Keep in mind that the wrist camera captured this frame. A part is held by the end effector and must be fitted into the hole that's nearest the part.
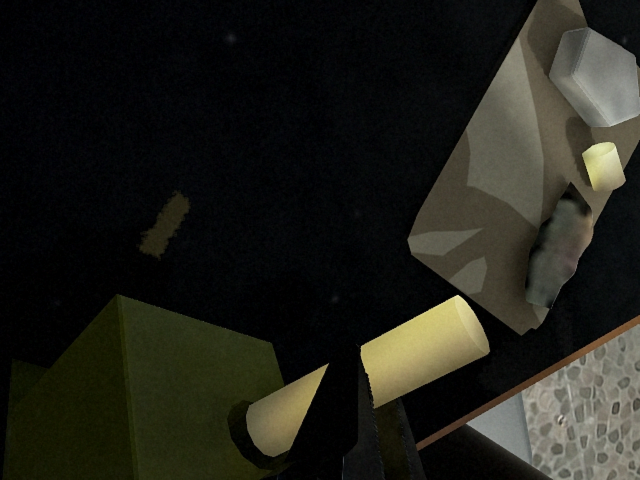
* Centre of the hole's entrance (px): (258, 434)
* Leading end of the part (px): (265, 428)
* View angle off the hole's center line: 53 degrees
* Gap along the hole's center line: 2.8 mm
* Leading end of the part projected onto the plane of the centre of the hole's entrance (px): (257, 434)

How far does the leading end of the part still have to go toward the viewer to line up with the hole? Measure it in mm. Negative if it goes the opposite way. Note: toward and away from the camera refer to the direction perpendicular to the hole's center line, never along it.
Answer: -0.3

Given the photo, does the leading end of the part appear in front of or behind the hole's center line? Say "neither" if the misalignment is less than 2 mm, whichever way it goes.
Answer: neither

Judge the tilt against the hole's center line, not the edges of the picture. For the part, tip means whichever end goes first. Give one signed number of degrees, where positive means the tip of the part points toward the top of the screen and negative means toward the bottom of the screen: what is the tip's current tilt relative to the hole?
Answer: 11

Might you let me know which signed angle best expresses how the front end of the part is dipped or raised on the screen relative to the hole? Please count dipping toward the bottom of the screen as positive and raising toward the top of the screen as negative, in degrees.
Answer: -11°

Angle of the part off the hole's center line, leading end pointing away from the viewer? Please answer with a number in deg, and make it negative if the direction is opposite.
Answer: -1
